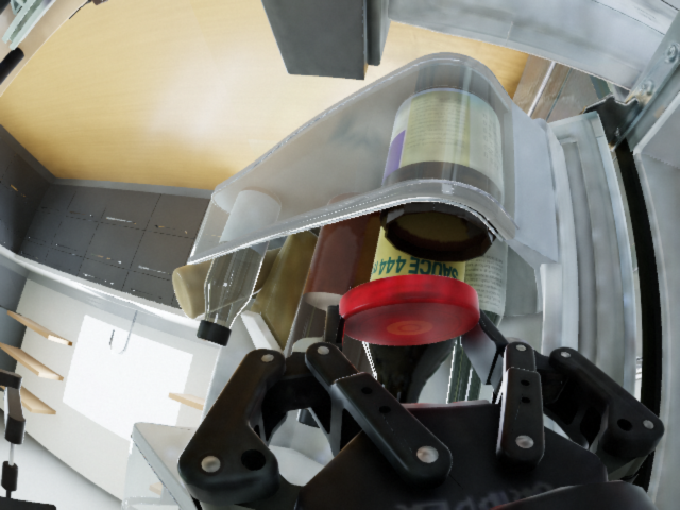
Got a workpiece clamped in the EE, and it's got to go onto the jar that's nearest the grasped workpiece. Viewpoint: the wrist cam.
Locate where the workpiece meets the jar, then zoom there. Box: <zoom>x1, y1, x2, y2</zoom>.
<zoom>270, 130, 540, 400</zoom>
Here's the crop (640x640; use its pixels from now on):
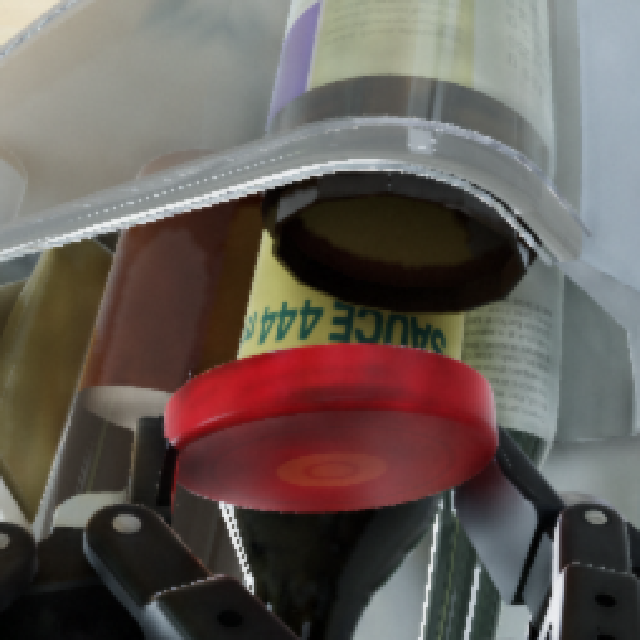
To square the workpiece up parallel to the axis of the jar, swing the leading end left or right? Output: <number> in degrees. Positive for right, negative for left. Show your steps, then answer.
Leading end at (329, 416)
10 mm back along its center line: (331, 465)
If it were straight, that would be at (321, 466)
The difference has a component of 10.5 px right
At about 5.23 px/mm, that's 10.5 / 5.23 = 2.0 mm
Its back end leans asin(2.0 / 10) = 12° that way, so its leading end points left
Answer: 12
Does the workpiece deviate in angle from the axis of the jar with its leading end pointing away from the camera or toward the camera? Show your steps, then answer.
If it were straight, the workpiece would be seen about 75° from end-on
It's seen about 68° from end-on
Its back end leans 75 - 68 = 7° toward the camera, so its leading end points away from the camera
Answer: away
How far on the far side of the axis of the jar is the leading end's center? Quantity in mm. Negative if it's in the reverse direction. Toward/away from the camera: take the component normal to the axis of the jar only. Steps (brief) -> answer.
Leading end at (329, 416), jar at (396, 263)
Gap along the axis ≈ 38.9 mm
Pushed straight on, it lands at (355, 240)
Its miss has a component of 18.0 px toward the camera
Scale that way ≈ 2.12 px/mm
Offset = 18.0 / 2.12 = 8.5 mm
Answer: -8.5
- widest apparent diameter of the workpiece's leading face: 329 px
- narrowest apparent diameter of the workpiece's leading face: 126 px
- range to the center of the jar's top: 18.4 cm
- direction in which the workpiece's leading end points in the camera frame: [0.03, -0.86, 0.50]
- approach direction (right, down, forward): [0.21, -0.91, 0.36]
